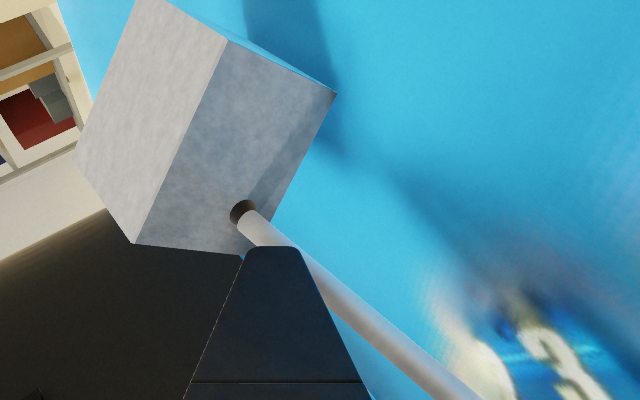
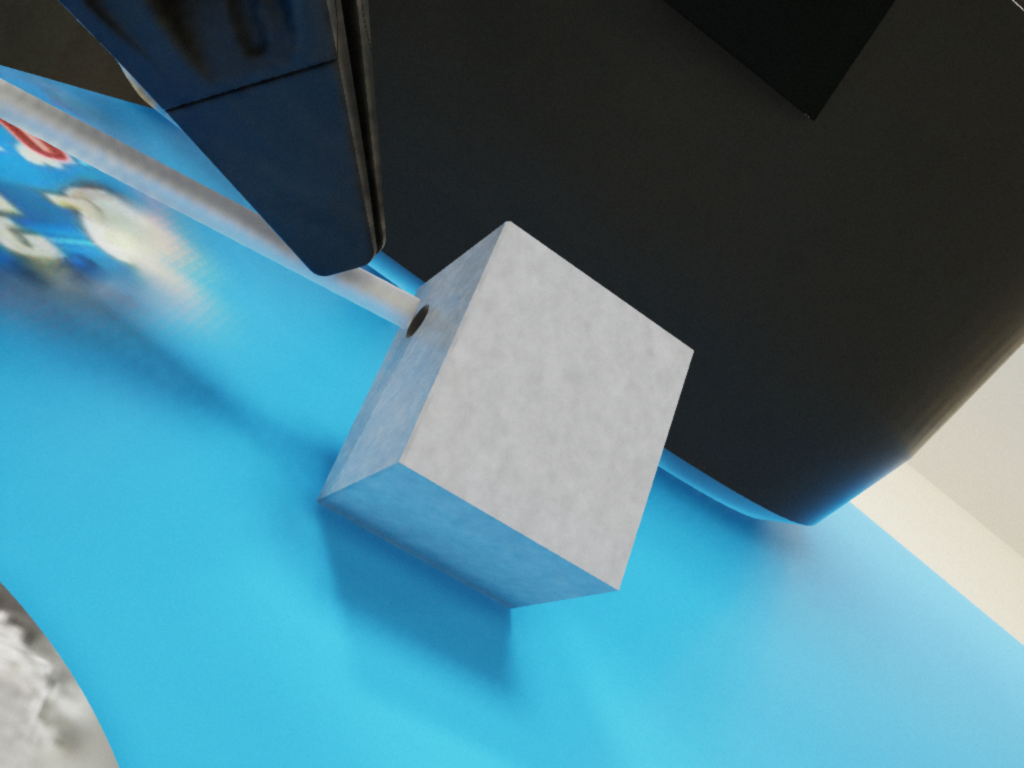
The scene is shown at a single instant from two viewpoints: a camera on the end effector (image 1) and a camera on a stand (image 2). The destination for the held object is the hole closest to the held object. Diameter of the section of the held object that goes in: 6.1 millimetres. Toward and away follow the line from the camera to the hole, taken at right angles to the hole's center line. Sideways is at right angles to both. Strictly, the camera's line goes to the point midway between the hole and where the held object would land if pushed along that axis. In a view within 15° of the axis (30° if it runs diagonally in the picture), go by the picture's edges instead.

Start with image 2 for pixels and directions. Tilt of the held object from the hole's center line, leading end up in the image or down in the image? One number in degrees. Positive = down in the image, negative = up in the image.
-5
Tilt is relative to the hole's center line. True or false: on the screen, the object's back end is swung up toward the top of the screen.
False
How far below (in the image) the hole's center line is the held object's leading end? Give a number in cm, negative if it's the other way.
-0.06
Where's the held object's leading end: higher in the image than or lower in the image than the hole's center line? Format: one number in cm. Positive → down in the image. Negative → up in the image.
-0.06
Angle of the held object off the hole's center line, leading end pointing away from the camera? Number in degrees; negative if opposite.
-13
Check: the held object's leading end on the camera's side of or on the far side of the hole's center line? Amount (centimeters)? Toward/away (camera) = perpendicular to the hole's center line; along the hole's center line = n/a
0.17 cm to the far side
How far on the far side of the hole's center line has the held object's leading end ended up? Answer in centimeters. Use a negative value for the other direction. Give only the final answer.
0.17
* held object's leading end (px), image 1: (245, 219)
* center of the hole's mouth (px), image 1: (242, 212)
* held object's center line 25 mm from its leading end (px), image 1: (322, 284)
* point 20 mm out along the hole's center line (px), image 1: (290, 260)
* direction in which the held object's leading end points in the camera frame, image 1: [-0.72, -0.55, 0.43]
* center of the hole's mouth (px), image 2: (417, 321)
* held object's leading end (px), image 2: (413, 314)
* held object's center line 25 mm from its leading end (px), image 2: (286, 247)
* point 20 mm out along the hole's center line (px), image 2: (320, 258)
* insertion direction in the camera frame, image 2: [0.79, 0.51, 0.33]
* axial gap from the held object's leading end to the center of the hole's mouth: 0.08 cm
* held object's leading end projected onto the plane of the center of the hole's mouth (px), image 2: (417, 317)
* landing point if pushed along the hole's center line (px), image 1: (244, 217)
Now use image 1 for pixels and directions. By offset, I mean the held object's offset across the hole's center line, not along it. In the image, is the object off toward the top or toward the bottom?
Bottom
